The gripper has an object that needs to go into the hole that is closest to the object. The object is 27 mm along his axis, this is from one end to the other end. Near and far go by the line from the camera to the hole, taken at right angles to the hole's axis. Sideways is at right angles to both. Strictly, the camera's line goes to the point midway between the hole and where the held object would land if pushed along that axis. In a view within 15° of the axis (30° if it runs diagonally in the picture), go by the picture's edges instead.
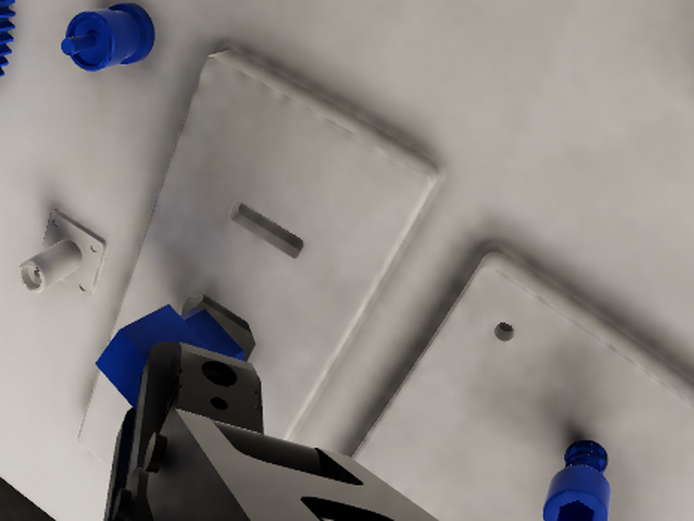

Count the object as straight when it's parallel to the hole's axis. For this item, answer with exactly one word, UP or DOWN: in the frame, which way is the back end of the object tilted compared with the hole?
UP
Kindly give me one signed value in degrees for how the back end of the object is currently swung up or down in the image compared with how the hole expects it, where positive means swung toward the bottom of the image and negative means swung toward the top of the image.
-7°
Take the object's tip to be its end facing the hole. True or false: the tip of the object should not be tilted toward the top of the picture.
False
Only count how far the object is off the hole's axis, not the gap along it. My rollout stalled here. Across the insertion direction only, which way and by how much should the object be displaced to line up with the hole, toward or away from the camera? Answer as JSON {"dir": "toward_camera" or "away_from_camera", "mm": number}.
{"dir": "toward_camera", "mm": 2.1}
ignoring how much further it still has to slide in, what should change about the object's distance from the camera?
make it closer
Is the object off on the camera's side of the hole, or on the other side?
the other side
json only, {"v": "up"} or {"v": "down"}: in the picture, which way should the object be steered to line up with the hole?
{"v": "up"}
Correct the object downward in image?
No
